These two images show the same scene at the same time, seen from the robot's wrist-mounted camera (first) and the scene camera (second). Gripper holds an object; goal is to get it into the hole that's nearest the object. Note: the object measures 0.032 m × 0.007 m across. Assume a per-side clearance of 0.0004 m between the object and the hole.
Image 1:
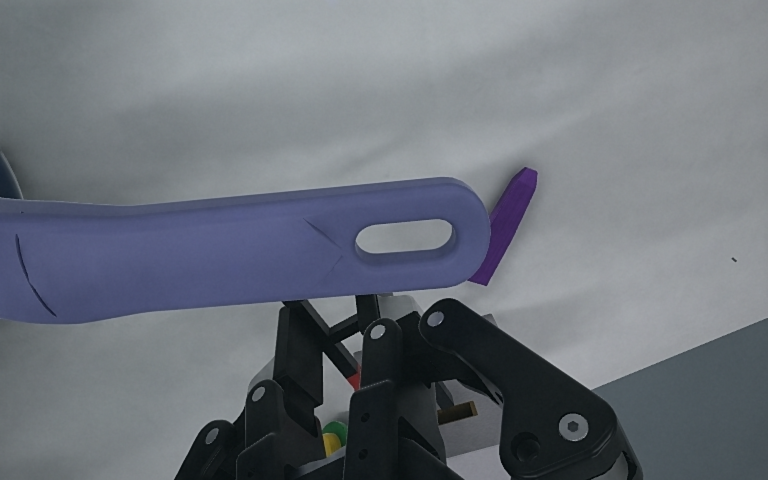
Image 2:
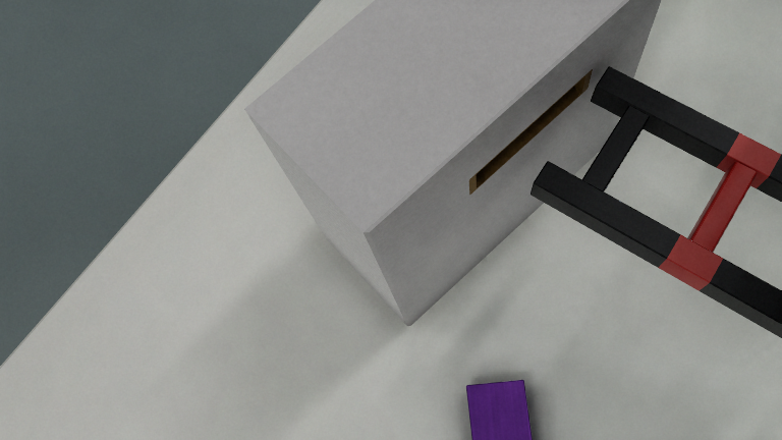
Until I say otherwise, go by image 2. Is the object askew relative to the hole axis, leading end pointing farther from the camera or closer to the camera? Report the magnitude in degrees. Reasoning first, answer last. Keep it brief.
If it were straight, the object would be seen about 76° from end-on
It's seen about 84° from end-on
Its tail end leans 84 - 76 = 8° farther from the camera, so its leading end points closer to the camera
Answer: 8° closer

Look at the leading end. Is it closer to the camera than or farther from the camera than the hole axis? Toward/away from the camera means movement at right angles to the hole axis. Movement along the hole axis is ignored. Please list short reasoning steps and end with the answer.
Image 2: leading end at [569, 129], hole at [530, 132]
Image 1: leading end at [422, 414], hole at [437, 418]
Let g be the gap along the axis, d the offset away from image 2's camera, and s the offset downward in image 2
s ≈ -5.7 mm
In image 2 it looks 5.8 mm out along the axis: 0.96 g + 0.27 d = 5.8
In image 1 it looks 3.4 mm out along the axis: 0.65 g + 0.72 d + 0.22 s = 3.4
Solving: g = 5.7 mm, d = 1.4 mm
Answer: Farther

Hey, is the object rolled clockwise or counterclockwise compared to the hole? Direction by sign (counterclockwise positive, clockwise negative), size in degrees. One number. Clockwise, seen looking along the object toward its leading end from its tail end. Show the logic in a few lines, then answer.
Across its leading end, its midline runs from [531, 188] to [605, 73]
Matched to the hole, that would run from [531, 189] to [606, 72]
So it's rolled about 1° clockwise
Answer: -1

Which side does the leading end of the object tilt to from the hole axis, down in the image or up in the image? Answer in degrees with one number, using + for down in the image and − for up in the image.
+12

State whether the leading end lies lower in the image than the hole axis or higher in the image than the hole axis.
Higher

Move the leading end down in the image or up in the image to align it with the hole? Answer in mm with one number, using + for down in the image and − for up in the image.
+5.7
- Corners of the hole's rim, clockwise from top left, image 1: [402, 420], [469, 402], [473, 415], [403, 434]
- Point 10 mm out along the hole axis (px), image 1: [431, 403]
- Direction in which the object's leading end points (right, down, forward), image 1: [0.51, 0.77, 0.38]
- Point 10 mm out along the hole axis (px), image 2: [564, 162]
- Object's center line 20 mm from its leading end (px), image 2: [654, 175]
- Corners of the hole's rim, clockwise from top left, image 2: [475, 174], [586, 75], [581, 93], [476, 188]
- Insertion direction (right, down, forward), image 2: [-0.66, -0.67, 0.33]
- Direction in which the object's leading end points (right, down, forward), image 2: [-0.83, -0.51, 0.24]
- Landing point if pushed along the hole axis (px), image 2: [550, 113]
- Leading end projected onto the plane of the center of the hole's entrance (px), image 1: [425, 423]
